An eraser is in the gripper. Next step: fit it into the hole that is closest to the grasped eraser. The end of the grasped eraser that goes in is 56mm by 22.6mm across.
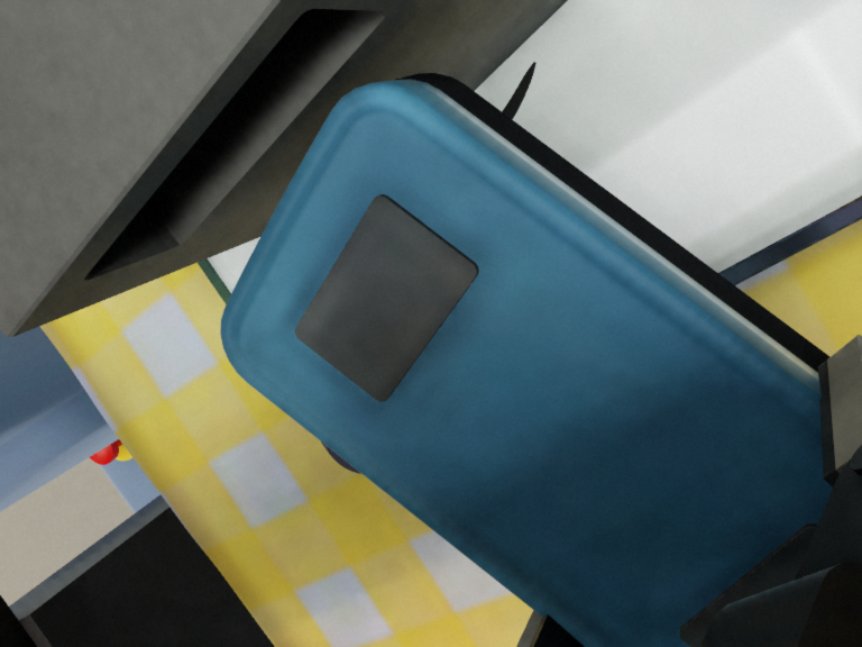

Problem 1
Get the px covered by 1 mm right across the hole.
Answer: 6.9
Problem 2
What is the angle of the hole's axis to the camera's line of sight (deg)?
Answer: 73 degrees
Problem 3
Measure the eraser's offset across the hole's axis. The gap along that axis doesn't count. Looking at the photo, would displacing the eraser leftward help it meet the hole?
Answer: Yes
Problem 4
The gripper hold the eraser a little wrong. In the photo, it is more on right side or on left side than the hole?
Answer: Right side
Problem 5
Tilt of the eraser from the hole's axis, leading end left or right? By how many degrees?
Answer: Left, 13 degrees
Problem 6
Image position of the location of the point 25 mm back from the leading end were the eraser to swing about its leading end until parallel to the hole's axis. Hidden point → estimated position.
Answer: [401, 321]
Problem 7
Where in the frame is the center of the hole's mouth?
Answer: [230, 151]
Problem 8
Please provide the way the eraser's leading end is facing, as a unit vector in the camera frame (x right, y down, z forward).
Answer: [-0.79, -0.61, 0.07]
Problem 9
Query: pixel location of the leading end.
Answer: [303, 199]
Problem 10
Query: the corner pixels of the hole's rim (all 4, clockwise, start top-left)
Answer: [305, 8], [392, 9], [181, 245], [80, 282]
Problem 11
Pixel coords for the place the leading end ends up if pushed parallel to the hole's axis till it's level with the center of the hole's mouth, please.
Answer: [266, 152]
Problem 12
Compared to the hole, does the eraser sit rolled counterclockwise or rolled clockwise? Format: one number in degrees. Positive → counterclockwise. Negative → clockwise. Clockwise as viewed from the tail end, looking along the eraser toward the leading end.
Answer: -1
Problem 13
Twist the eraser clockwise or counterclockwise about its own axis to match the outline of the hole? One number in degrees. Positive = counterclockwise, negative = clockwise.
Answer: 1
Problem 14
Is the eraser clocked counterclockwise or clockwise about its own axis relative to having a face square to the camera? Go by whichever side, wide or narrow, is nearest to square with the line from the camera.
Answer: Counterclockwise
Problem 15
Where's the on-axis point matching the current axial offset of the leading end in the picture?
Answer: [271, 202]
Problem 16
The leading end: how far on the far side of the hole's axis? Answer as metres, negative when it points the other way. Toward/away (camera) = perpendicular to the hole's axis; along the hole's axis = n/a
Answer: 0.0119
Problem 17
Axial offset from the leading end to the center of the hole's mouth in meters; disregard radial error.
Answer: 0.0095 m
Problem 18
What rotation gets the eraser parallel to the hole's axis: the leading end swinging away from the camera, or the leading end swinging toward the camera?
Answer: Toward
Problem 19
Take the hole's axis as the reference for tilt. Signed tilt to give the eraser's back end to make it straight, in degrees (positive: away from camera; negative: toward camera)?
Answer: +5°
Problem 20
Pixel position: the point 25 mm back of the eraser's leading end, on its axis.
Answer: [427, 294]
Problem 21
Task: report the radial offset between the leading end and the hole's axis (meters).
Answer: 0.0126 m
